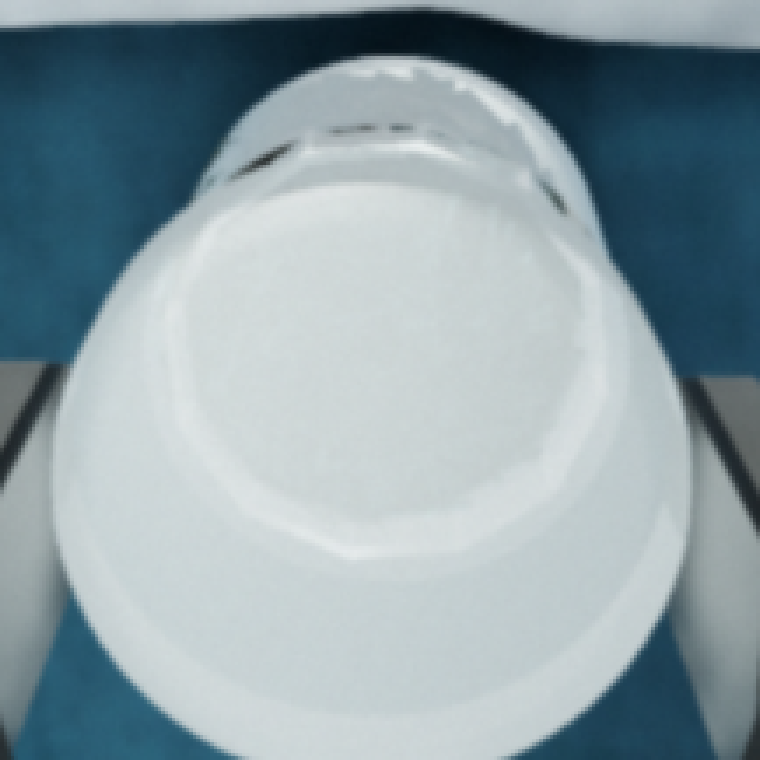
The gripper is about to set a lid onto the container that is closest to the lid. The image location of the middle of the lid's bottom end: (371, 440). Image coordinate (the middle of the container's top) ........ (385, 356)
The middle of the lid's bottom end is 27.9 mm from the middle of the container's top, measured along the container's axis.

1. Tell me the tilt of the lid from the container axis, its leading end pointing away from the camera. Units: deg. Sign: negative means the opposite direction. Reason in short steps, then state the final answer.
If it were straight, the lid would be seen about 25° from end-on
It's seen about 21° from end-on
Its tail end leans 25 - 21 = 4° closer to the camera, so its leading end points farther from the camera
Final answer: 4
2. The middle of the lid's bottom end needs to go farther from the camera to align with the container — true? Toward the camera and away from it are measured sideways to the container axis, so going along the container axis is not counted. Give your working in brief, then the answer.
Leading end at (371, 440), container at (385, 356)
Gap along the axis ≈ 27.9 mm
Pushed straight on, it lands at (380, 329)
Its miss has a component of 27.1 px closer to the camera
Scale that way ≈ 8.87 px/mm
Offset = 27.1 / 8.87 = 3.1 mm
Final answer: Yes
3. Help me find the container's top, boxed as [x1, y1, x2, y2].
[169, 146, 604, 555]
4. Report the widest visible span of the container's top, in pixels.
443 px
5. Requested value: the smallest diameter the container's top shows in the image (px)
407 px
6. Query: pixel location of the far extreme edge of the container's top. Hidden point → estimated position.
(368, 559)
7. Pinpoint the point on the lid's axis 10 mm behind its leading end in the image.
(370, 484)
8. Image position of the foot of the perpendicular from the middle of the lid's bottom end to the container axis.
(376, 472)
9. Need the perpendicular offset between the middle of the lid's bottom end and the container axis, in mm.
3.1 mm
